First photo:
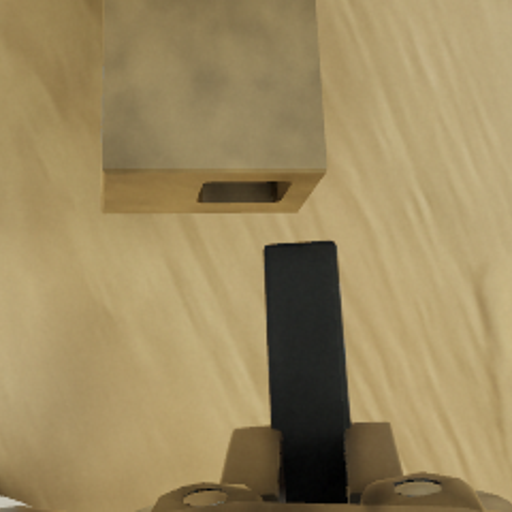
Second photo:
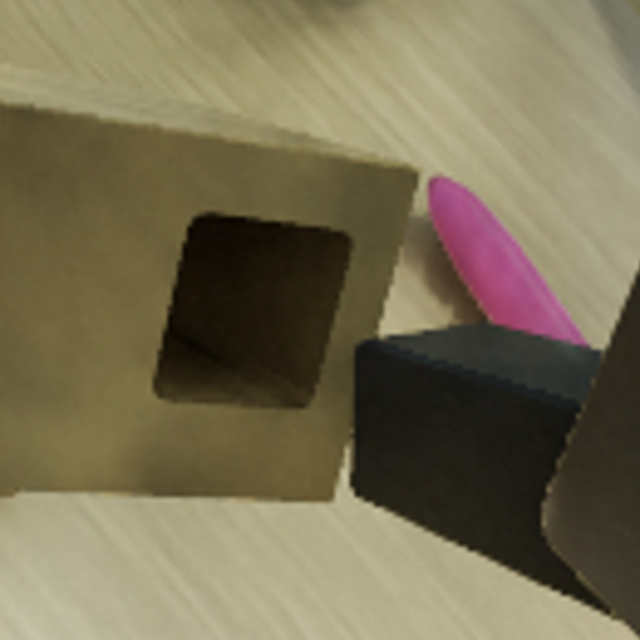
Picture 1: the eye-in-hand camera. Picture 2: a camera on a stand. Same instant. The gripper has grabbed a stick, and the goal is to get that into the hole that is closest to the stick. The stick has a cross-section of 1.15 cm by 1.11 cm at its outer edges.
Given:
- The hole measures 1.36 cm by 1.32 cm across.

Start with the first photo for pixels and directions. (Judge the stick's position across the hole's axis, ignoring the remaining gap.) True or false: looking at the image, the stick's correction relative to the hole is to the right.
False
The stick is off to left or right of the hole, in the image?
Right
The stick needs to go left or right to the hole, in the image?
Left
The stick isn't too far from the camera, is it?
Yes, it is.
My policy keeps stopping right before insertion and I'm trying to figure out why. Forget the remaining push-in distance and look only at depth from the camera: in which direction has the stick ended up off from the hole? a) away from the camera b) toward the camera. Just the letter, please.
a
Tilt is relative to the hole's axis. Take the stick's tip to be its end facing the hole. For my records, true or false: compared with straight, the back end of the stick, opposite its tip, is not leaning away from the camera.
True
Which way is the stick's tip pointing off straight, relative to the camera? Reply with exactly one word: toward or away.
away
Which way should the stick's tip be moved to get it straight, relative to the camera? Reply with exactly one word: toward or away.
toward
